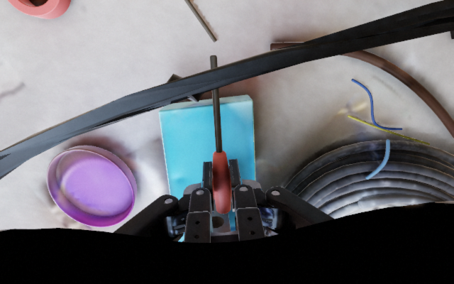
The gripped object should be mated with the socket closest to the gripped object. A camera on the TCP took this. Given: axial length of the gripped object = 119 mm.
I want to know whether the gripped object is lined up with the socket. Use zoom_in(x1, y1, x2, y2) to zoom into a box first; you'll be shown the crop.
zoom_in(170, 140, 270, 240)
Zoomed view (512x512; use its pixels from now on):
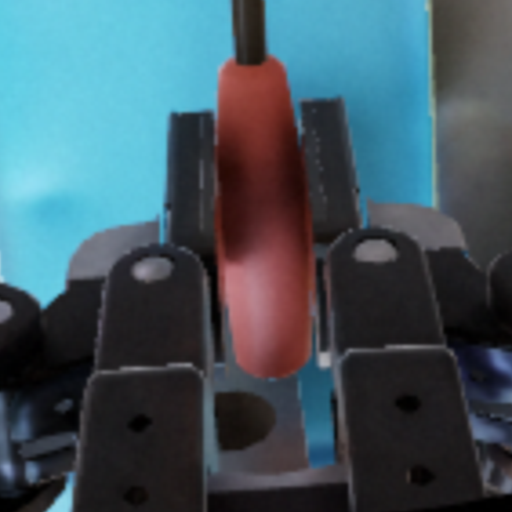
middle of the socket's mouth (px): (228, 420)
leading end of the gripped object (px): (273, 364)
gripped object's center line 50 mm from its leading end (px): (253, 67)
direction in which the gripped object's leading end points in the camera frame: [0.06, 0.95, 0.31]
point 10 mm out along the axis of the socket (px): (223, 366)
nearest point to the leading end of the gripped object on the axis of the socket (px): (224, 380)
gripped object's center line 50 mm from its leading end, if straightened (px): (251, 69)
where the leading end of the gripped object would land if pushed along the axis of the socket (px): (276, 404)
